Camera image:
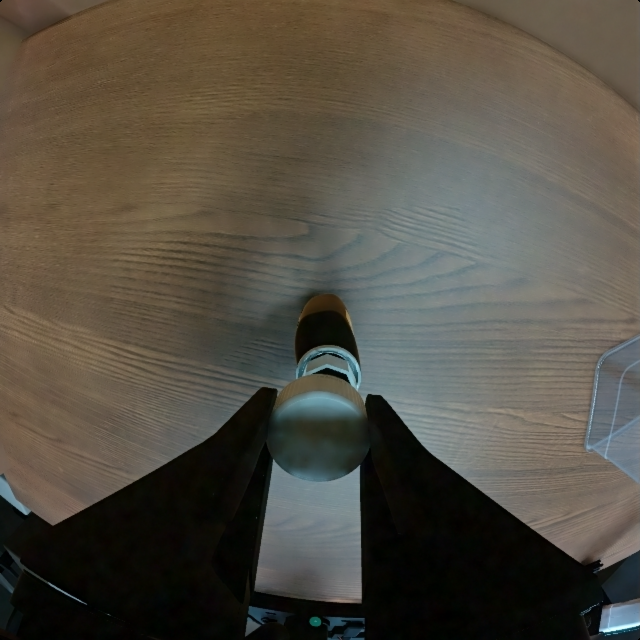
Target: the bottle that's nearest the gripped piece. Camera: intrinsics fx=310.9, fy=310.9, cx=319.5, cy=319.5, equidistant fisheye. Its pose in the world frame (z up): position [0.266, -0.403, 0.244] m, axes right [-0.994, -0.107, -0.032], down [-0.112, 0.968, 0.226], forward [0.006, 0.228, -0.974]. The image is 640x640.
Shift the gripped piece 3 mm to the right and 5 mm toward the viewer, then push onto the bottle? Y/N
No. That move goes the wrong way. Swing the gripped piece's tail end 7° away from the viewer, pivoting on its leading end. Move the gripped piece 3 mm to the right and 5 mm away from the viewer. Then push it straight on.

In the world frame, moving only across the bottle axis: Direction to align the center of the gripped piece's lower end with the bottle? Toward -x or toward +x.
-x

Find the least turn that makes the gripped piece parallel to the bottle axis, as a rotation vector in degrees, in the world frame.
[-7, 0, 0]

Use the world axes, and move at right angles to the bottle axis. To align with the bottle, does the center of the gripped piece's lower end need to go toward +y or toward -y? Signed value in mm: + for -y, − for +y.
-5

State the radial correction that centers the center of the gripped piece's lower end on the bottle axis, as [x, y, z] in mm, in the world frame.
[-3.0, 5.1, 0.0]

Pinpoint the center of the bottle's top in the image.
(327, 391)

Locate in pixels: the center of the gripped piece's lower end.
(319, 418)

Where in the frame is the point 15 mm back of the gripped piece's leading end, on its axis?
(318, 440)

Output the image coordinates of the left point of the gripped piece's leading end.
(272, 415)

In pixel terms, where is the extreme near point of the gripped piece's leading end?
(321, 373)

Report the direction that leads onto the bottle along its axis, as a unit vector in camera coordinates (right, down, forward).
[0.03, -0.23, 0.97]

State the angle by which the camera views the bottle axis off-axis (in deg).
26°

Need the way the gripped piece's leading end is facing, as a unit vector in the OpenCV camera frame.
[0.02, -0.11, 0.99]

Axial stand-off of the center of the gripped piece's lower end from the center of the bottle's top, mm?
30 mm

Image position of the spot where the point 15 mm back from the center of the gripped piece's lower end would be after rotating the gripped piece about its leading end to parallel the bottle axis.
(317, 445)
